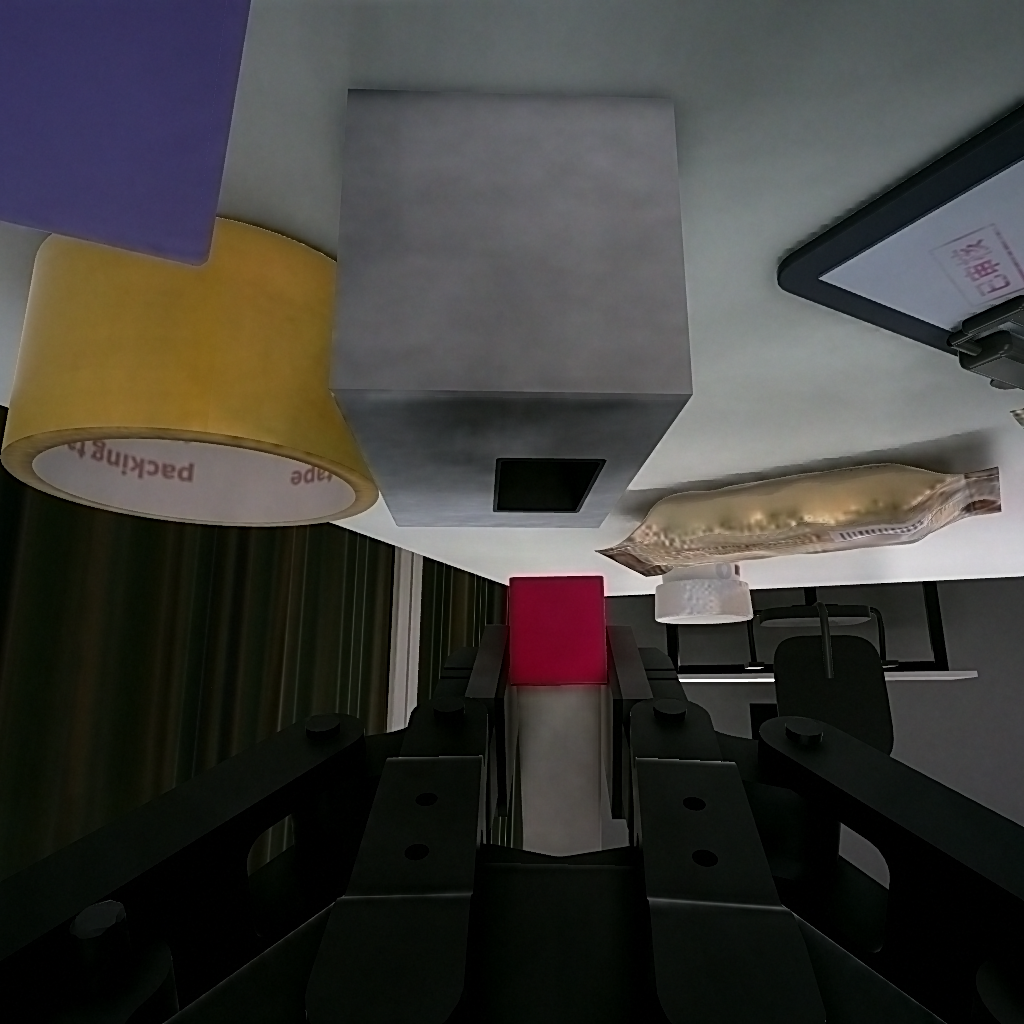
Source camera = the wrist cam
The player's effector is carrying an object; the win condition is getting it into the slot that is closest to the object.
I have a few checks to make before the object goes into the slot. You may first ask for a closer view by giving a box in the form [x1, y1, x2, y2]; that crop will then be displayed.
[380, 390, 930, 940]
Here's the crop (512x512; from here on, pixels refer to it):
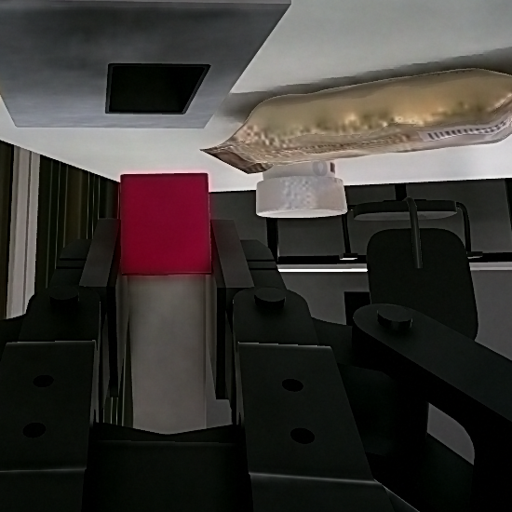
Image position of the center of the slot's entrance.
(151, 92)
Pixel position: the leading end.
(164, 184)
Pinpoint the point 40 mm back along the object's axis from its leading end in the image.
(168, 373)
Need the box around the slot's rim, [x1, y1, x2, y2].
[108, 66, 205, 112]
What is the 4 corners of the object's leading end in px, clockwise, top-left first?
(119, 174), (208, 172), (199, 193), (129, 194)
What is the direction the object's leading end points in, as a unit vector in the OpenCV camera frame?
[-0.01, -0.97, 0.22]
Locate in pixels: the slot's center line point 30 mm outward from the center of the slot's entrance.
(153, 217)
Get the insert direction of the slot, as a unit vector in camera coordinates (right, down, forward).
[0.00, -0.97, 0.24]
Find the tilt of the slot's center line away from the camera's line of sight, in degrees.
74°
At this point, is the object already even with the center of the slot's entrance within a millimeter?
no
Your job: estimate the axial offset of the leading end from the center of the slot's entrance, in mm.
23 mm
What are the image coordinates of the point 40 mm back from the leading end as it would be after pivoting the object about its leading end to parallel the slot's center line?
(167, 374)
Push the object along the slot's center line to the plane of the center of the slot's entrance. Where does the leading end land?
(162, 84)
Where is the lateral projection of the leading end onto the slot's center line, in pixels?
(152, 188)
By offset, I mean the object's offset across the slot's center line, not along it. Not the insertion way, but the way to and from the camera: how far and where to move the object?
6 mm farther from the camera
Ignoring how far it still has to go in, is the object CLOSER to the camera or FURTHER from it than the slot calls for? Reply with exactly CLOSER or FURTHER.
CLOSER
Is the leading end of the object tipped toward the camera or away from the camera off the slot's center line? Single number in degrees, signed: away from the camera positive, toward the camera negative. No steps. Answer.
-1
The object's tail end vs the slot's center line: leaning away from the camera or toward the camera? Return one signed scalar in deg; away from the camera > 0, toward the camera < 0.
1
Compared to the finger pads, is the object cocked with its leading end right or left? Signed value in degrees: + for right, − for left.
-1
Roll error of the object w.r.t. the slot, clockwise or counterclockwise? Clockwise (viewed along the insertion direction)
counterclockwise
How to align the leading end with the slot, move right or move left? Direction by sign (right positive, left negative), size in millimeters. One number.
-3
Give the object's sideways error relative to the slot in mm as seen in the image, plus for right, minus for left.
+3 mm
